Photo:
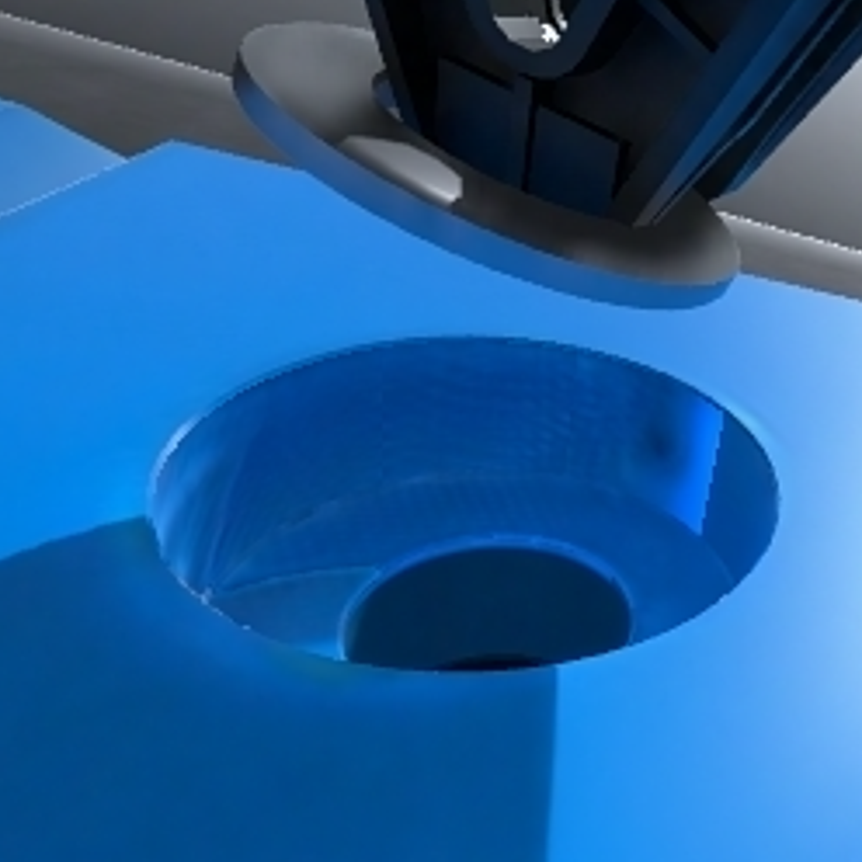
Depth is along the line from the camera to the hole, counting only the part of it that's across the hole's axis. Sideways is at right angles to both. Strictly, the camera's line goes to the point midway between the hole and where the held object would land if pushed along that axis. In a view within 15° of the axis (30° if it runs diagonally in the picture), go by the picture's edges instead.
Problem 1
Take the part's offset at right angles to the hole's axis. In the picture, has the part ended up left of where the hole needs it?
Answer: Yes
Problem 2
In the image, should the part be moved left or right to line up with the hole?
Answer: Right
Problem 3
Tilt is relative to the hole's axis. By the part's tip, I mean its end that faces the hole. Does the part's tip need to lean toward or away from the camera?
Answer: It needs to lean away from the camera.
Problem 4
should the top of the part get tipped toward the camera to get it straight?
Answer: yes
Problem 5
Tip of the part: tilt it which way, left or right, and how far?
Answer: 17° to the right
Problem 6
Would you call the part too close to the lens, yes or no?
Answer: No
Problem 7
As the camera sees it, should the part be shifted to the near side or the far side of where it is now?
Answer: the near side
